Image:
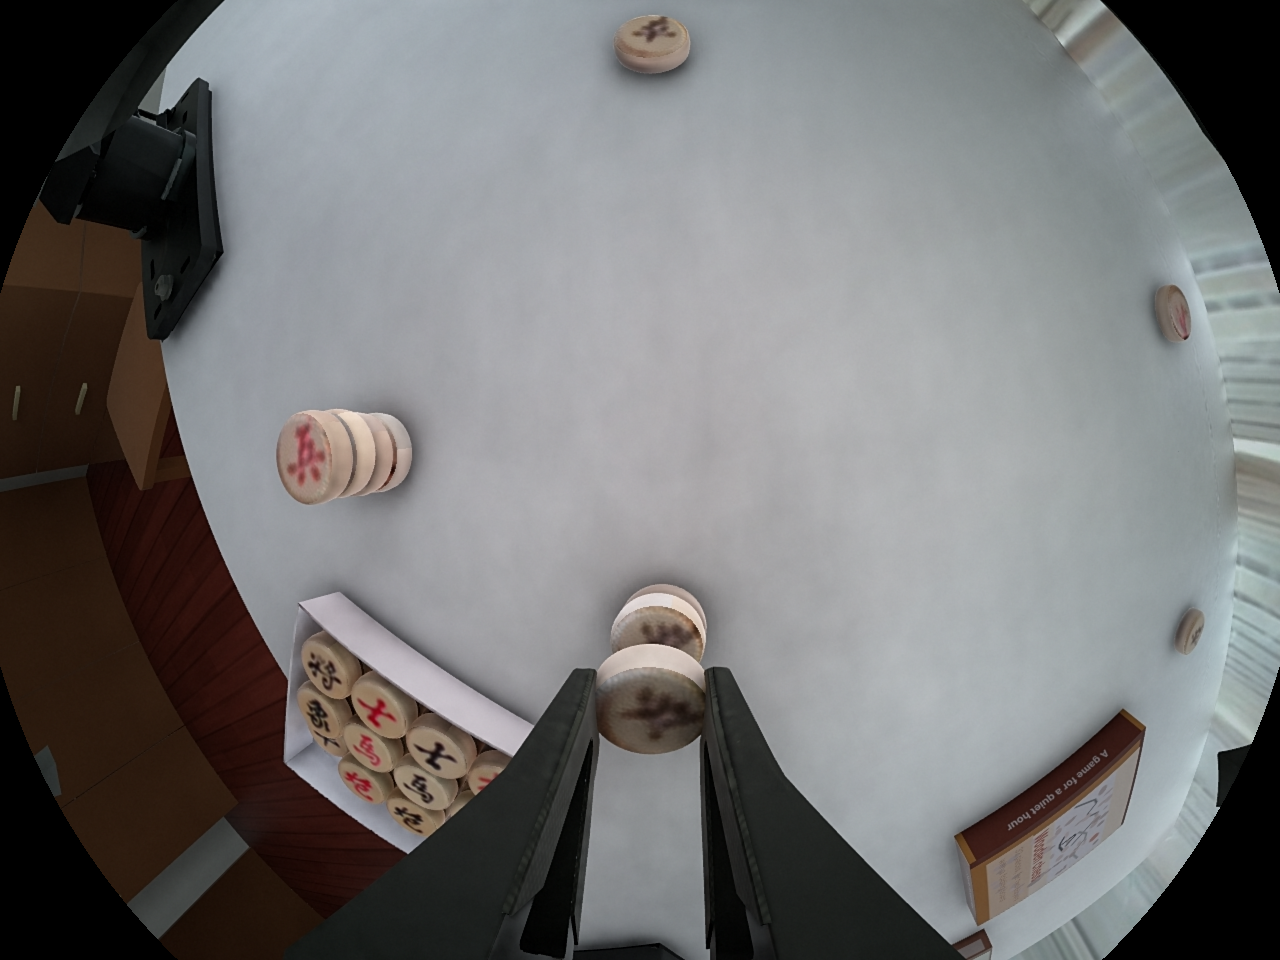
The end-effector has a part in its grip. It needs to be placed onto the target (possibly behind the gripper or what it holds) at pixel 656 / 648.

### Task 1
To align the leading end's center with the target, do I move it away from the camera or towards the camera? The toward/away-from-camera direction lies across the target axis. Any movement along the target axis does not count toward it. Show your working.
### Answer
Leading end at [651, 688], target at [656, 648]
Gap along the axis ≈ 22.7 mm
Pushed straight on, it lands at [658, 642]
Its miss has a component of 5.4 px towards the camera
Scale that way ≈ 3.17 px/mm
Offset = 5.4 / 3.17 = 1.7 mm
=> away
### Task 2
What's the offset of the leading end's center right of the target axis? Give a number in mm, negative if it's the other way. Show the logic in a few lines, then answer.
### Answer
Leading end at [651, 688], target at [656, 648]
Gap along the axis ≈ 22.7 mm
Pushed straight on, it lands at [658, 642]
Its miss has a component of 0.5 px right
Scale that way ≈ 3.67 px/mm
Offset = 0.5 / 3.67 = 0.1 mm
=> 0.1
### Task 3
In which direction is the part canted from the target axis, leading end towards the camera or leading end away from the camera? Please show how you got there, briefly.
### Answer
Leading end at [651, 688]
10 mm back along its center line: [649, 716]
If it were straight, that would be at [647, 713]
The difference has a component of 2.2 px away from the camera
At about 3.68 px/mm, that's 2.2 / 3.68 = 0.6 mm
Its back end leans asin(0.6 / 10) = 3° that way, so its leading end points towards the camera
=> towards
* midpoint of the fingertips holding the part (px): [651, 683]
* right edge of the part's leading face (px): [707, 693]
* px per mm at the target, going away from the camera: 3.1
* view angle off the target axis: 29°
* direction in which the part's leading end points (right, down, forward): [0.05, -0.20, 0.98]
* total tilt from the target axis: 5°
